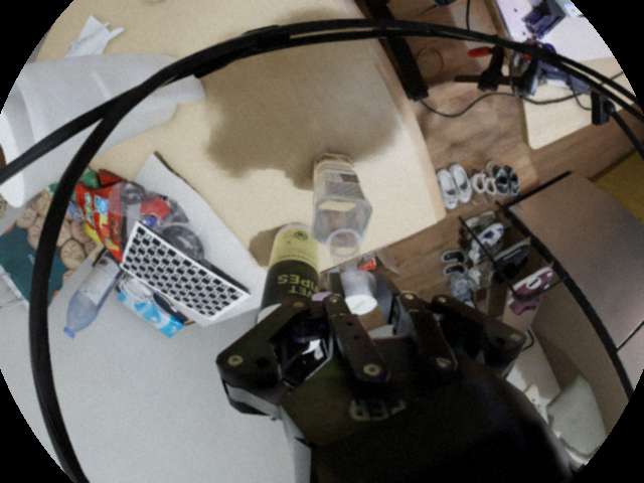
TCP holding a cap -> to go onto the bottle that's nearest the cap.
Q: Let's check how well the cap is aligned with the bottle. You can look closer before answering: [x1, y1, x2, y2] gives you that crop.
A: [300, 220, 410, 330]
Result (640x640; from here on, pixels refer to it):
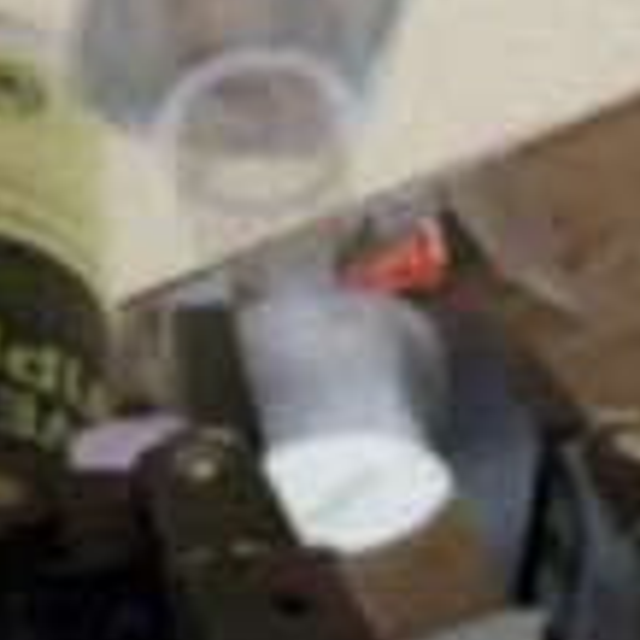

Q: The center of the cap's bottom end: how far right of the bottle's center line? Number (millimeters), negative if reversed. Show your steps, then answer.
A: Leading end at (314, 361), bottle at (271, 220)
Gap along the axis ≈ 25.7 mm
Pushed straight on, it lands at (295, 234)
Its miss has a component of 21.9 px right
Scale that way ≈ 6.87 px/mm
Offset = 21.9 / 6.87 = 3.2 mm
Answer: 3.2

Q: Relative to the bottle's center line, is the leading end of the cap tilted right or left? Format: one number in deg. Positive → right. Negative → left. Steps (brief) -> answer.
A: Leading end at (314, 361)
20 mm back along its center line: (333, 490)
If it were straight, that would be at (331, 478)
The difference has a component of 0.8 px right
At about 8.11 px/mm, that's 0.8 / 8.11 = 0.1 mm
Its back end leans asin(0.1 / 20) = 0° that way
Answer: 0

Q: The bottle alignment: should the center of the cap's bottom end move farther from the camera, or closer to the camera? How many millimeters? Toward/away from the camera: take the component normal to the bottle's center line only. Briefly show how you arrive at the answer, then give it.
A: Leading end at (314, 361), bottle at (271, 220)
Gap along the axis ≈ 25.7 mm
Pushed straight on, it lands at (295, 234)
Its miss has a component of 17.1 px farther from the camera
Scale that way ≈ 5.15 px/mm
Offset = 17.1 / 5.15 = 3.3 mm
Answer: Closer, 3.3 mm

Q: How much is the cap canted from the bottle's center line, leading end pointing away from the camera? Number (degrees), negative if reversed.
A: -7

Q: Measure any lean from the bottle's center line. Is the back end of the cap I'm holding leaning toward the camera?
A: No.
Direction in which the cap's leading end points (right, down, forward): [-0.04, -0.69, 0.72]
